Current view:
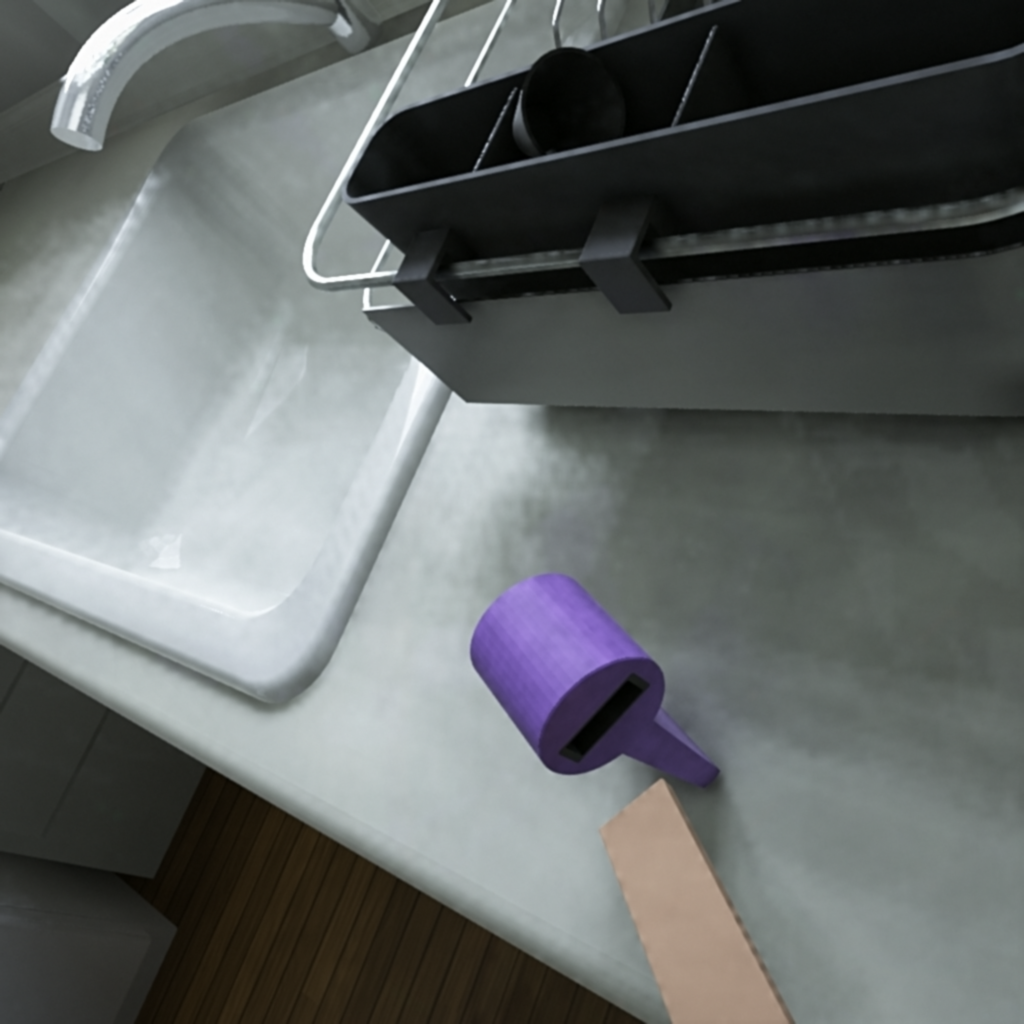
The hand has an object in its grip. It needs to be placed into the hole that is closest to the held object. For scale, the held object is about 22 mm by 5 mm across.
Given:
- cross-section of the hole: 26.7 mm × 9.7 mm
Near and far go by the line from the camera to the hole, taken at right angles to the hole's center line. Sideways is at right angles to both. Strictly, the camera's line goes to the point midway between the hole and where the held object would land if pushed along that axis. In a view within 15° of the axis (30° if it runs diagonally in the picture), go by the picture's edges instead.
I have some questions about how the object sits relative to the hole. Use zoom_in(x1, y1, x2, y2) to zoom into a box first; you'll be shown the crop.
zoom_in(370, 464, 930, 1024)
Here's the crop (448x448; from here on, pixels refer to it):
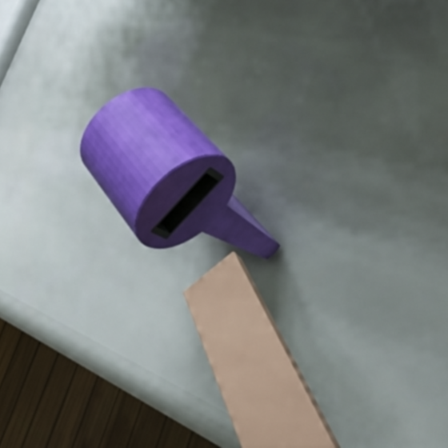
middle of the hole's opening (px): (187, 203)
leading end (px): (212, 275)
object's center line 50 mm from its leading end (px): (269, 402)
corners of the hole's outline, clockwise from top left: (206, 172), (218, 180), (169, 233), (156, 226)
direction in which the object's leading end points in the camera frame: [-0.17, -0.36, 0.92]
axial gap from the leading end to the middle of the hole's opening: 29 mm
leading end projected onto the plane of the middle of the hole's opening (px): (164, 215)

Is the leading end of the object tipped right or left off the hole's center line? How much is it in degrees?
right, 9.8°

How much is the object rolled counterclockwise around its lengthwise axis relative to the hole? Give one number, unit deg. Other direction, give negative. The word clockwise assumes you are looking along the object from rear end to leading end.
-4.1

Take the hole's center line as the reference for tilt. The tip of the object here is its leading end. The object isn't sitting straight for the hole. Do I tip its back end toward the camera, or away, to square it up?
Away

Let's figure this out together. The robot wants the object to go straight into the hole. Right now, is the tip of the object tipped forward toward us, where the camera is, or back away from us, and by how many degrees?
Back away from us, 20.8 degrees.
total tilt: 23.0°
